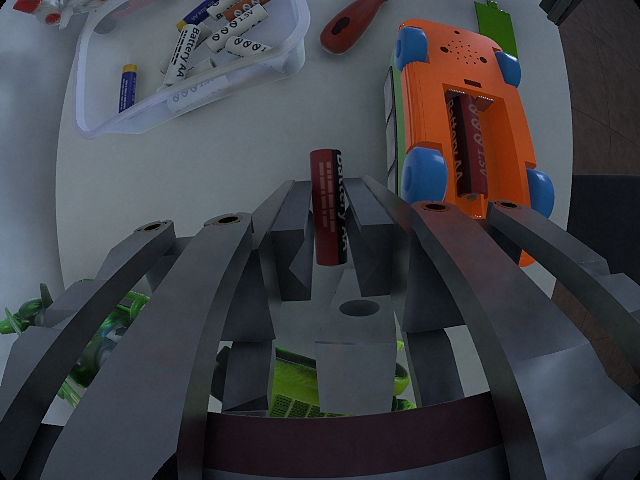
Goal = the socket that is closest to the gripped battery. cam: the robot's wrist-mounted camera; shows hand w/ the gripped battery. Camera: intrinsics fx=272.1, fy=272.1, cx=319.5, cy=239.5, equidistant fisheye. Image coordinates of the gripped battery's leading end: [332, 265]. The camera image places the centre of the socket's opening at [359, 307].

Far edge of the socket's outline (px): [358, 299]
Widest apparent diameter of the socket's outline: 41 px
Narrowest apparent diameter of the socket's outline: 17 px
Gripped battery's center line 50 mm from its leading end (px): [325, 151]
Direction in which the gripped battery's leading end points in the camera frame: [0.06, 0.99, 0.10]
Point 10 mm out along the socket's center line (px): [359, 287]
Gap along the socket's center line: 21 mm
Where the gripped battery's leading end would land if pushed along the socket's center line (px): [334, 308]

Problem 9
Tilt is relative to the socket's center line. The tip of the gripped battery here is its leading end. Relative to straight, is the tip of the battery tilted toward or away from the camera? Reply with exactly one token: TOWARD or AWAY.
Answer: TOWARD

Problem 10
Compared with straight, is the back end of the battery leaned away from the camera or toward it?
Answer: Away from the camera

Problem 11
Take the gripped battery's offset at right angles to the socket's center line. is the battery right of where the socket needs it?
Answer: no

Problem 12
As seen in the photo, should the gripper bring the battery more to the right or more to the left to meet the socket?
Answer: It should bring it more to the right.
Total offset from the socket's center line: 12 mm
